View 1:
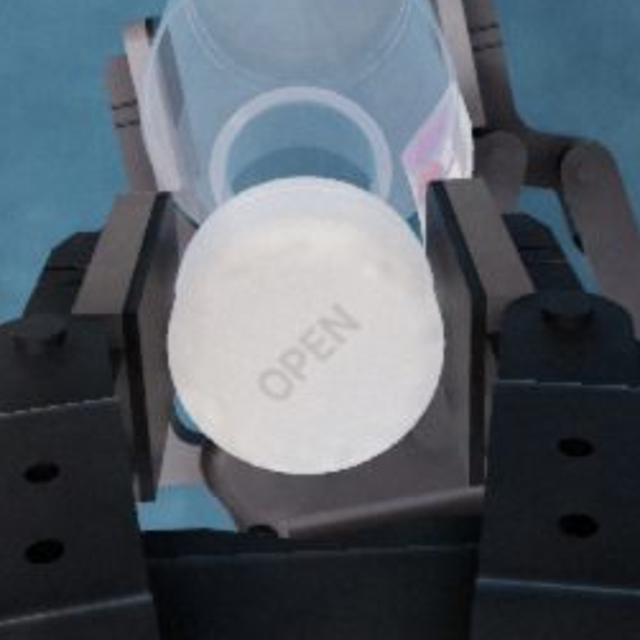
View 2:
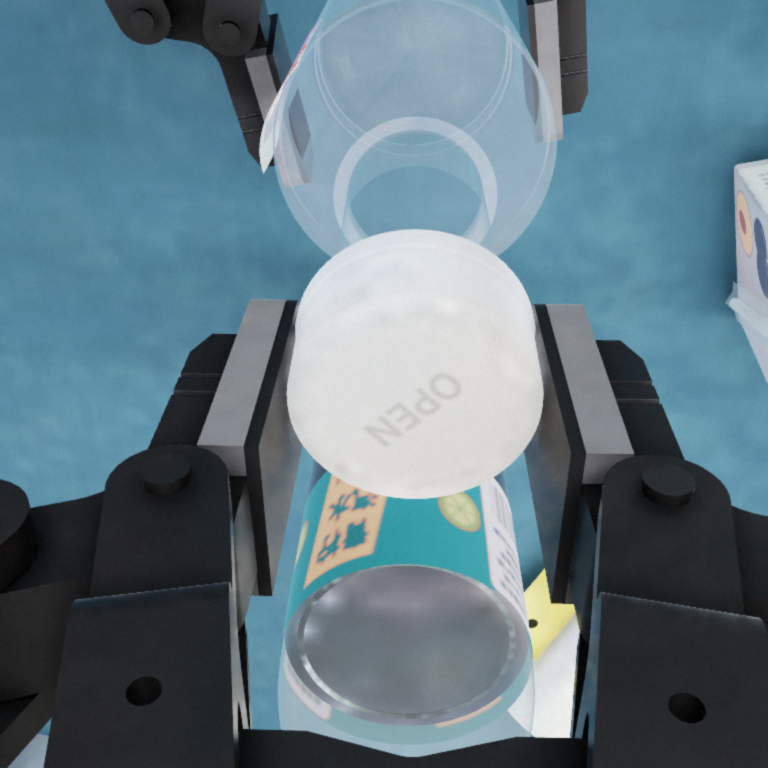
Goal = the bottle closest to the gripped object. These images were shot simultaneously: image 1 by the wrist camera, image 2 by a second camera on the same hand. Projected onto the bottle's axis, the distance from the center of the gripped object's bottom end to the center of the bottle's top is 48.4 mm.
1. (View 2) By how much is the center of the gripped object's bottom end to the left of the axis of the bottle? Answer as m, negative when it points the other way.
0.0001
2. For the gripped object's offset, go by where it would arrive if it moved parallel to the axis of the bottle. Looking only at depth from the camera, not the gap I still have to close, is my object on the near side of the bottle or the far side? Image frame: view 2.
It's on the far side.
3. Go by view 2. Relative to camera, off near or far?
Far
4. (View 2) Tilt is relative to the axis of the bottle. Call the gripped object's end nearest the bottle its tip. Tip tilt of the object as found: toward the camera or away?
As found, the tip is tilted 7° toward the camera.
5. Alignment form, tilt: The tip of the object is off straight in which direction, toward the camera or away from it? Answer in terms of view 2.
The tip is off straight by 7° toward the camera.
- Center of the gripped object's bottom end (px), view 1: [304, 300]
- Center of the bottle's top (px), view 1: [301, 176]
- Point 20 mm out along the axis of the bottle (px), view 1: [303, 227]
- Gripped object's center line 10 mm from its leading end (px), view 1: [305, 330]
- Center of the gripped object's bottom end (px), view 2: [414, 335]
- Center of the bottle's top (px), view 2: [414, 201]
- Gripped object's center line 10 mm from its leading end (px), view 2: [414, 377]
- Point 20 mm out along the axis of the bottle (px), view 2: [414, 241]
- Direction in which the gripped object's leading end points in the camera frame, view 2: [0.03, -0.60, 0.80]
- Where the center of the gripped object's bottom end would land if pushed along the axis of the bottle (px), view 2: [414, 215]
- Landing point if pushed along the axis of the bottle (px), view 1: [301, 160]
